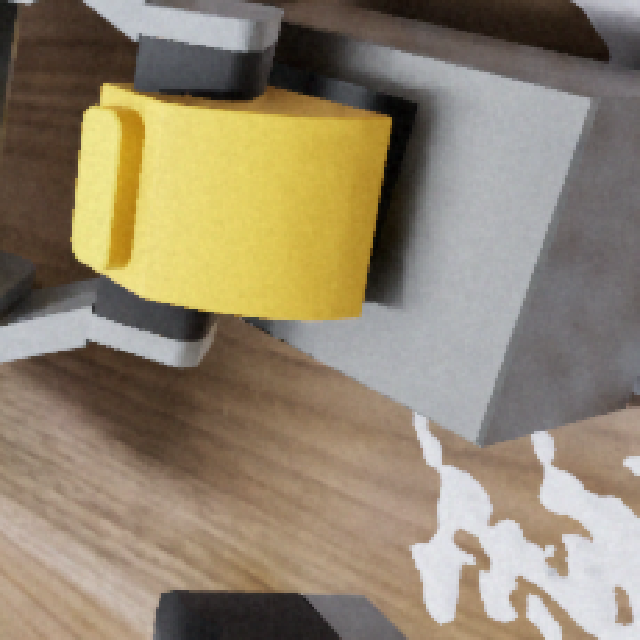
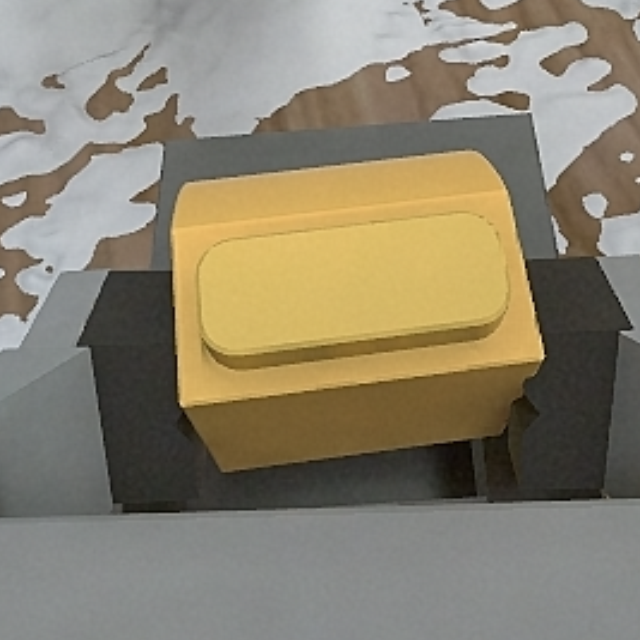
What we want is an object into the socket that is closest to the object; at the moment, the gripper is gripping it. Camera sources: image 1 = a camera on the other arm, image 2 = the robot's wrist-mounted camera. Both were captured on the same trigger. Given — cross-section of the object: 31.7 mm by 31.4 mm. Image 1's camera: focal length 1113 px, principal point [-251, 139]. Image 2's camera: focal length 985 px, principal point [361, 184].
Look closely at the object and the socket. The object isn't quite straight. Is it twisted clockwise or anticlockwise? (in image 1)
anticlockwise
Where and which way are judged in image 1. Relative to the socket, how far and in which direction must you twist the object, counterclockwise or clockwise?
Twist it 5° clockwise.
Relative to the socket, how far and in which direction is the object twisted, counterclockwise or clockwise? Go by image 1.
It's twisted 5° counterclockwise.
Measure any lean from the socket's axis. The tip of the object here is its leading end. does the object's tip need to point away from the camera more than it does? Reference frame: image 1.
yes
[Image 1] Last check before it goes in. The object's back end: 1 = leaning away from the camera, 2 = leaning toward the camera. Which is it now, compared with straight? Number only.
1
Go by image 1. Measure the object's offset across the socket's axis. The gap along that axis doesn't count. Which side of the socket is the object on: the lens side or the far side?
the lens side
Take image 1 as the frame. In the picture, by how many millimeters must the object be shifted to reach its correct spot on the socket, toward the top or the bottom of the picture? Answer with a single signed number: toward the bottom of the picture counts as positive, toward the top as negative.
-3.4 mm
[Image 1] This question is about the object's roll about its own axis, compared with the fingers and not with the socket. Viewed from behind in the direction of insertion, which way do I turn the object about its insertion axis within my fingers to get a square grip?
Clockwise
